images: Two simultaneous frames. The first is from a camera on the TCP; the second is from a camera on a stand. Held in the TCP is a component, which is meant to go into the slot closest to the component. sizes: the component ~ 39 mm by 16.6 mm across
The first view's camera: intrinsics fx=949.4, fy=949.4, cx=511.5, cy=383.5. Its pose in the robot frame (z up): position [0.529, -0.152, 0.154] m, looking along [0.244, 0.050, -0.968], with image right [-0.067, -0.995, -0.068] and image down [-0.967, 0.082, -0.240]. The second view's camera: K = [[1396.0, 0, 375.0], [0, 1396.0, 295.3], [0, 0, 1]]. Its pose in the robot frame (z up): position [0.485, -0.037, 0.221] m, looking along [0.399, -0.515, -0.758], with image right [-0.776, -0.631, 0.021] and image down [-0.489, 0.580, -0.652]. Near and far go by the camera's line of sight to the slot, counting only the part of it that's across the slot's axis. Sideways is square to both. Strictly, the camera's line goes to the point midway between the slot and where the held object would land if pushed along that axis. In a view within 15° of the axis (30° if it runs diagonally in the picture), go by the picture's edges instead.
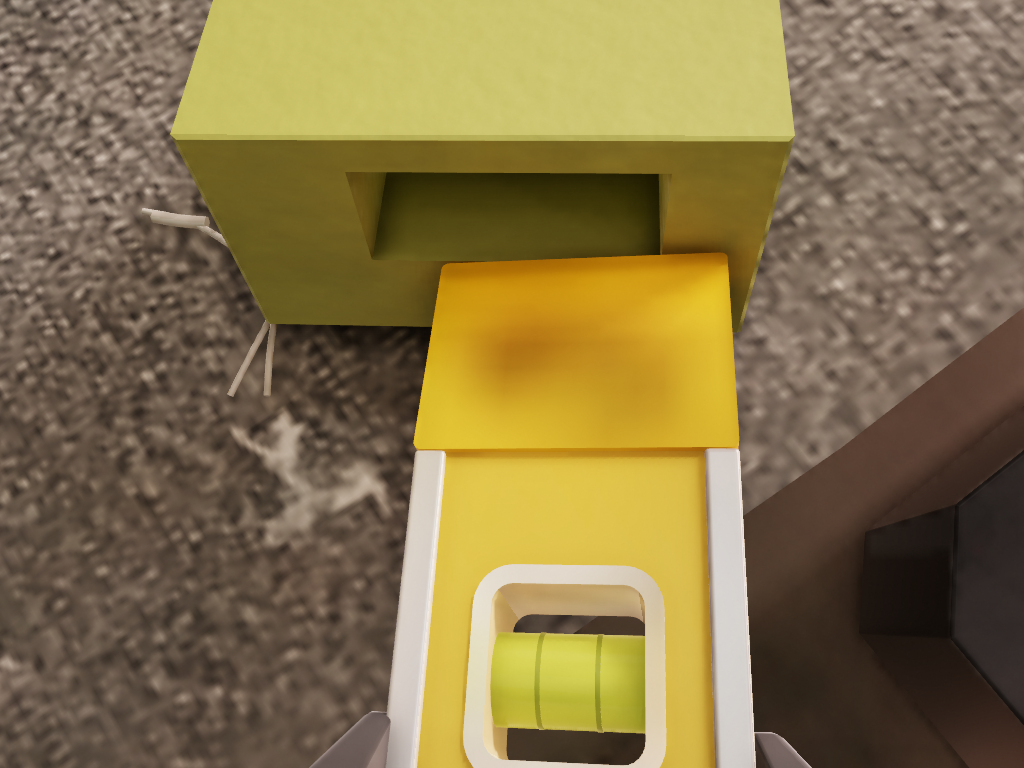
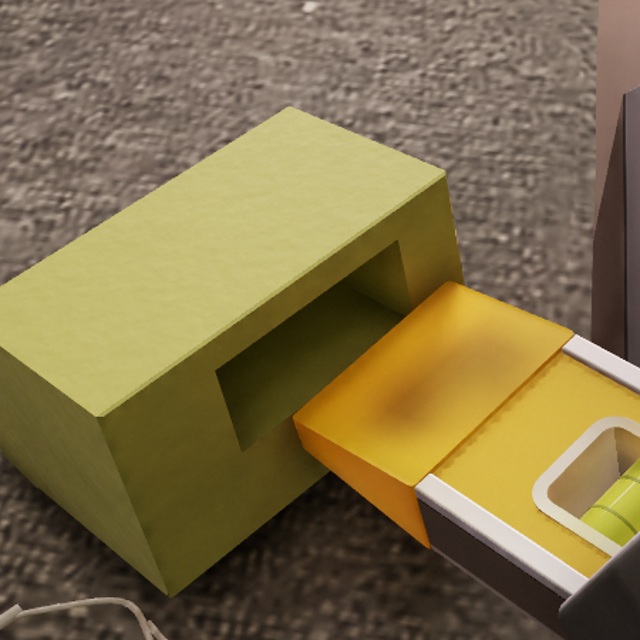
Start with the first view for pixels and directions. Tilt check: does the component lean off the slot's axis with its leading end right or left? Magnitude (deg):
0°
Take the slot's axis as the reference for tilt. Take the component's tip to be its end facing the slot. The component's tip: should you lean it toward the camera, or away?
away
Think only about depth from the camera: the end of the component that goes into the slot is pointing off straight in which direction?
Toward the camera
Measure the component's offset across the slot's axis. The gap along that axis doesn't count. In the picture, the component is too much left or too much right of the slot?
Too much right
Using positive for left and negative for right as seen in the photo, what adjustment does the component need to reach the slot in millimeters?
+10.3 mm
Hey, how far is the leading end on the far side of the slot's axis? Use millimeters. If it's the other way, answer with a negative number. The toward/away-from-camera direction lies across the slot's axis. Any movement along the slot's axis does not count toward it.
10.1
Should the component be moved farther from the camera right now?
No
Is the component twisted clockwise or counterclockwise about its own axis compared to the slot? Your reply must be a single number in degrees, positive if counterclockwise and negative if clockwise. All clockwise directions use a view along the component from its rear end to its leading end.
5
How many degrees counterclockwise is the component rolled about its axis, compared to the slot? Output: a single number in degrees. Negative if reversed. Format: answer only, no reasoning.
5
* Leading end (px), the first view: [583, 272]
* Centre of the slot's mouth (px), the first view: [510, 220]
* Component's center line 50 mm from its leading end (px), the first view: [573, 633]
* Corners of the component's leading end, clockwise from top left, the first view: [442, 262], [727, 250], [724, 283], [454, 292]
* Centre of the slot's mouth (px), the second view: [321, 344]
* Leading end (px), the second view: [375, 361]
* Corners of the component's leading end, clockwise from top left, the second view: [289, 416], [447, 278], [454, 310], [301, 447]
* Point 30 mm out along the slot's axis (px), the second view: [449, 417]
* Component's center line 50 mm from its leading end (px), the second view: [601, 501]
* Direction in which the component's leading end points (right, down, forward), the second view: [-0.69, -0.40, 0.60]
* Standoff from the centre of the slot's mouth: 0.6 mm
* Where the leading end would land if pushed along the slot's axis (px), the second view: [373, 359]
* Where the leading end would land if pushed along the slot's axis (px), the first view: [583, 269]
